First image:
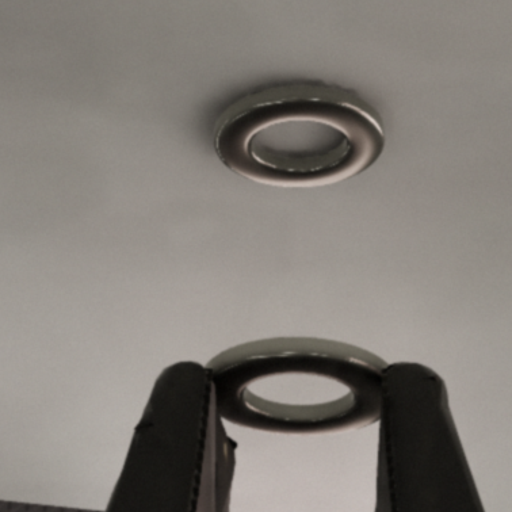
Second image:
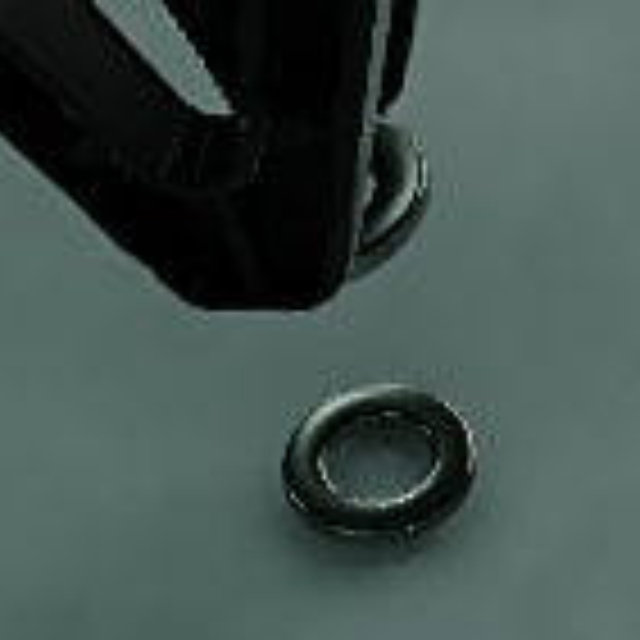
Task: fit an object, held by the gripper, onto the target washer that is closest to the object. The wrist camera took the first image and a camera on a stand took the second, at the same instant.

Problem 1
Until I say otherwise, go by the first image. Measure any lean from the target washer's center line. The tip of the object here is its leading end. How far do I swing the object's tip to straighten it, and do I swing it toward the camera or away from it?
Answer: 7°, toward the camera
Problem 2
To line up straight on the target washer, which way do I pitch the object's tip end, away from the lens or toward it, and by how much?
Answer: Toward the lens, 7°
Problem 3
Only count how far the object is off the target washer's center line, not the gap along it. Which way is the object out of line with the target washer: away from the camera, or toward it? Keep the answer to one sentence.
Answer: It is out of line toward the camera.
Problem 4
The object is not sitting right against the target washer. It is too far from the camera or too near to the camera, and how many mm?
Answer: Too near to the camera, by 2.7 mm.
